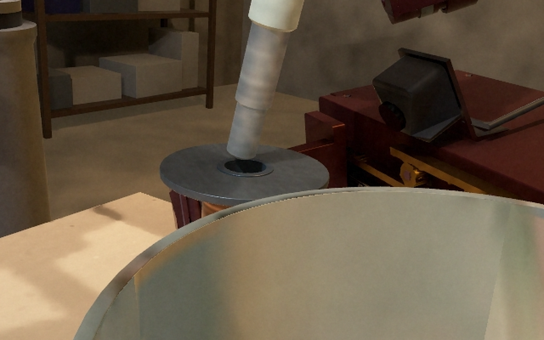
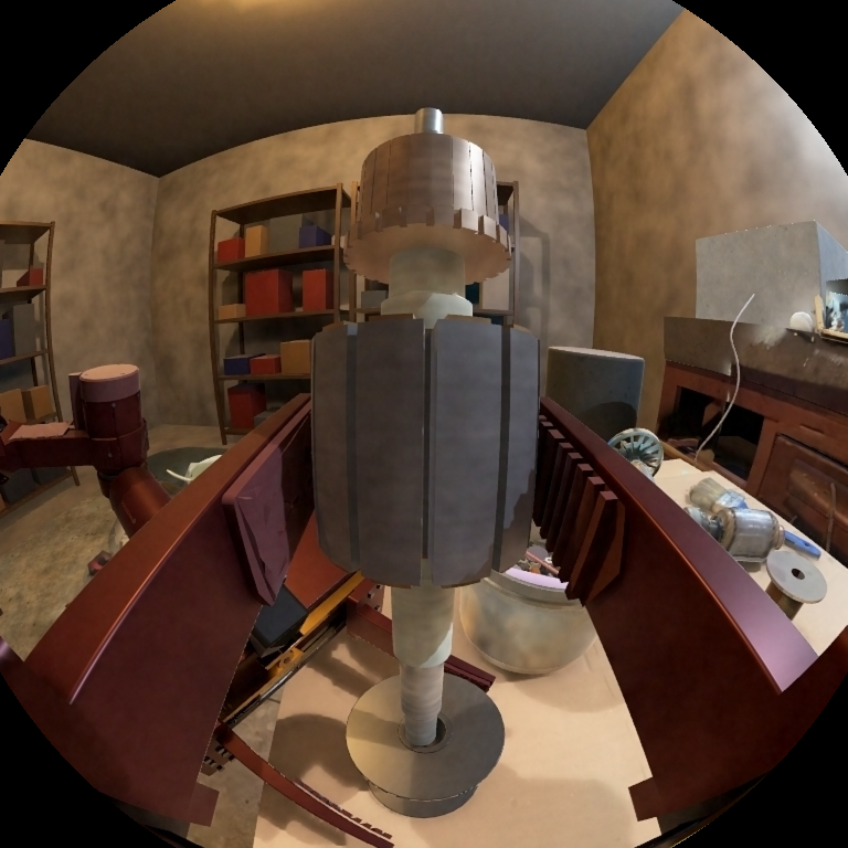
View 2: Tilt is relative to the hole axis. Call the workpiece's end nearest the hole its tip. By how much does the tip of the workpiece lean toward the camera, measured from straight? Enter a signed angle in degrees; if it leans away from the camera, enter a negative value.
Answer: 12°
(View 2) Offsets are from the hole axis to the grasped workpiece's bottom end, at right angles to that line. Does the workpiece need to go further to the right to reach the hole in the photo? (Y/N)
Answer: Y
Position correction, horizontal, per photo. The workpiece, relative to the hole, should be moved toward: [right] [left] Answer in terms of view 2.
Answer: Right
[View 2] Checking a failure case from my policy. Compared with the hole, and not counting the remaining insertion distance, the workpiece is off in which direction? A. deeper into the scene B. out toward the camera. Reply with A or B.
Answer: B
